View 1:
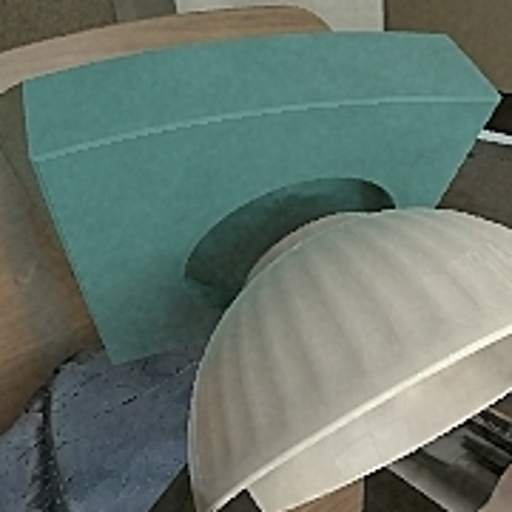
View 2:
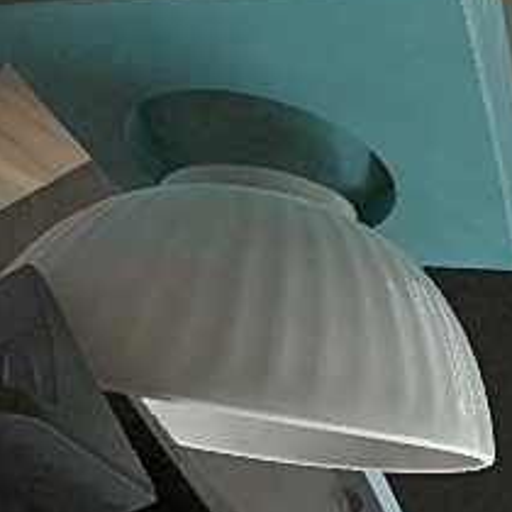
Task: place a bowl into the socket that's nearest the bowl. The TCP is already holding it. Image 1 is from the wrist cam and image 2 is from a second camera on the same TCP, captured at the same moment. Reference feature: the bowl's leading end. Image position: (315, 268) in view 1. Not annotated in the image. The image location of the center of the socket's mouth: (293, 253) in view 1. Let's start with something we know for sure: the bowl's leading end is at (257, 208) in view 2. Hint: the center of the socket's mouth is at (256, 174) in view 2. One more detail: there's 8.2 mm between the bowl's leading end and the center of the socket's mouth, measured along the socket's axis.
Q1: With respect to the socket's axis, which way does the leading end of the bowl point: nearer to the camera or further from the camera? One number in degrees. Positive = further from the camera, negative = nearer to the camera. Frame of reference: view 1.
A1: +1
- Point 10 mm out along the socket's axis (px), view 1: (303, 276)
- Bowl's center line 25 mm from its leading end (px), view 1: (350, 326)
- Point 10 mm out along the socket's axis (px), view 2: (247, 204)
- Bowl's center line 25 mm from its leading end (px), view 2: (242, 292)
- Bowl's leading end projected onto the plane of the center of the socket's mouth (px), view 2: (264, 183)
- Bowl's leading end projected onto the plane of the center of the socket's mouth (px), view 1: (307, 249)

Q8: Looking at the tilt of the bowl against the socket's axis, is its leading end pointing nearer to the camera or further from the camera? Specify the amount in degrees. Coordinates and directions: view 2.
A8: 3° nearer

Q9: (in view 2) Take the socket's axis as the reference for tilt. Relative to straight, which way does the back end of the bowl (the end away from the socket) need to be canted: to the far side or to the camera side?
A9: Camera side
